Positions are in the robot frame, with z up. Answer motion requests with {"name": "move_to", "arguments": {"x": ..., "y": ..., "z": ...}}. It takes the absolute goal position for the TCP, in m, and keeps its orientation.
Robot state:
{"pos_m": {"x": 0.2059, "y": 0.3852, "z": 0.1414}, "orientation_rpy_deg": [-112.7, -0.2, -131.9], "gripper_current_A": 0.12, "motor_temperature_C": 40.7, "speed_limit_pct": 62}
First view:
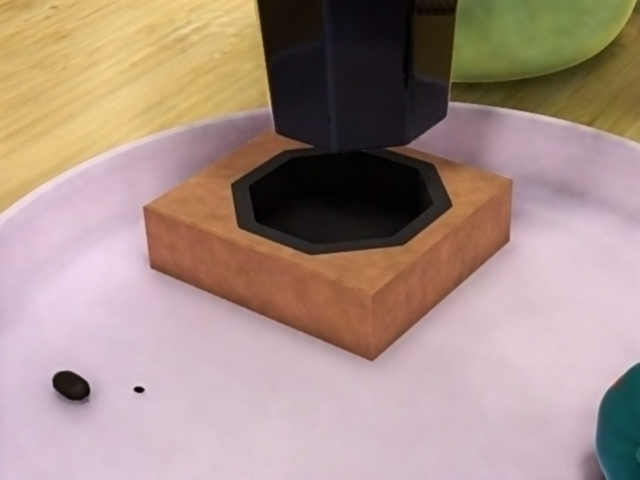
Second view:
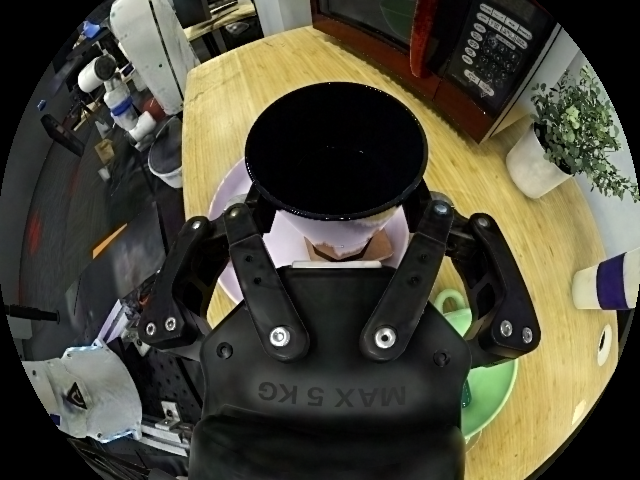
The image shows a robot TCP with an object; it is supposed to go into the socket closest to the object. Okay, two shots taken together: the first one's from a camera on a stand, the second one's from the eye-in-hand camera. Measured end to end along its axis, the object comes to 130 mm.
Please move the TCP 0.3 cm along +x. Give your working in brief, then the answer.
Now at {"x": 0.2059, "y": 0.3852, "z": 0.1414}
Move by {"x": 0.0030, "y": 0.0000, "z": 0.0000}
x: 0.2059 + 0.0030 = 0.2089
y: 0.3852 + 0.0000 = 0.3852
z: 0.1414 + 0.0000 = 0.1414
=> {"name": "move_to", "arguments": {"x": 0.2089, "y": 0.3852, "z": 0.1414}}
